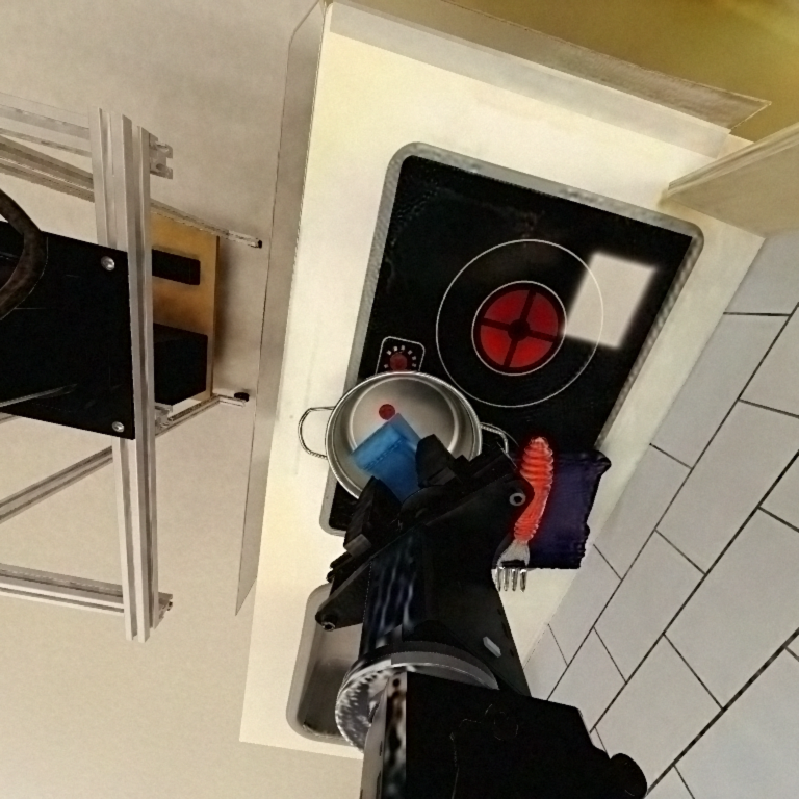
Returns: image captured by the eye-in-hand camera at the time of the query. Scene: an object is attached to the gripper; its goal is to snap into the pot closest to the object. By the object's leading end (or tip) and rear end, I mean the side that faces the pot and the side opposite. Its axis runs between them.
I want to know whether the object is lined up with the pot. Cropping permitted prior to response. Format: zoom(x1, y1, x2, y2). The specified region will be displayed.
zoom(310, 290, 650, 630)
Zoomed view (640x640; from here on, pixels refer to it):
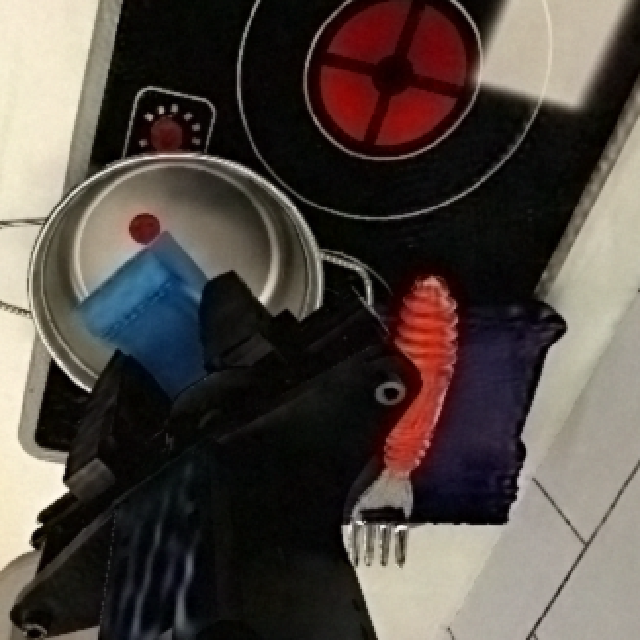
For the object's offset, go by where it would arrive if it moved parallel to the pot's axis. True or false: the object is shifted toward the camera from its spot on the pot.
False
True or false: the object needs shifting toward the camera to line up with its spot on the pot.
True
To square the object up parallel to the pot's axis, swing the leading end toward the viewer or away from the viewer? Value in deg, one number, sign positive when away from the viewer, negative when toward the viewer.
-11
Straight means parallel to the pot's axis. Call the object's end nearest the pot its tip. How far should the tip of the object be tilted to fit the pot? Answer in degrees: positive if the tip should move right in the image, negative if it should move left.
-8°
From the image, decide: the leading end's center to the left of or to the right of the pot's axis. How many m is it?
right, 0.0060 m
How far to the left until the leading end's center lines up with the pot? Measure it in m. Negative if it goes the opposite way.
0.0060
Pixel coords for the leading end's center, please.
[195, 330]
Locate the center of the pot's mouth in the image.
[175, 295]
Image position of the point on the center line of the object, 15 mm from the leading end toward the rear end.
[189, 348]
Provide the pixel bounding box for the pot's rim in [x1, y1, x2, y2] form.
[35, 159, 317, 413]
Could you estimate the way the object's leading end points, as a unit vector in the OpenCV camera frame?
[0.16, -0.14, 0.98]
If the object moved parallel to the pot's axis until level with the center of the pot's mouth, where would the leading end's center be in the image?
[193, 311]
